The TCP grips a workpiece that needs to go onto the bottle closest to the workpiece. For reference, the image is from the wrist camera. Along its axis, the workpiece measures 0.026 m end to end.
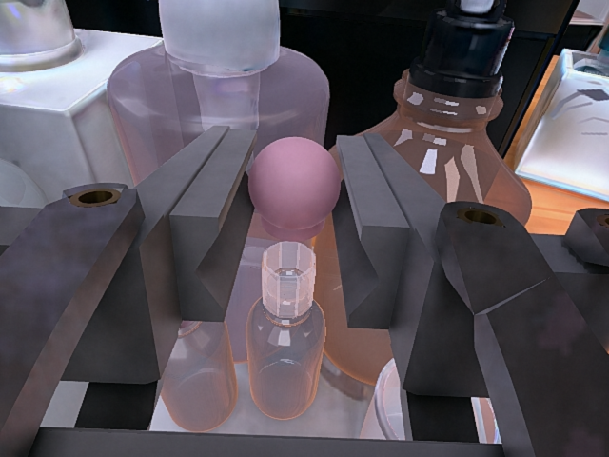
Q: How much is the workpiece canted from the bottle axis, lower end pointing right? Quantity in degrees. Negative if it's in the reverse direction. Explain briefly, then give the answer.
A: Lower end at (292, 219)
20 mm back along its center line: (295, 162)
If it were straight, that would be at (295, 162)
The difference has a component of 0.2 px right
At about 3.79 px/mm, that's 0.2 / 3.79 = 0.1 mm
Its back end leans asin(0.1 / 20) = 0° that way
Answer: 0
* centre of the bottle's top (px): (289, 258)
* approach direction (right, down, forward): [-0.06, 0.74, 0.67]
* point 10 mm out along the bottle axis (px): (290, 236)
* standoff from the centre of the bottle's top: 16.9 mm
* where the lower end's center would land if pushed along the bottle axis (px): (290, 258)
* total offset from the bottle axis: 0.4 mm
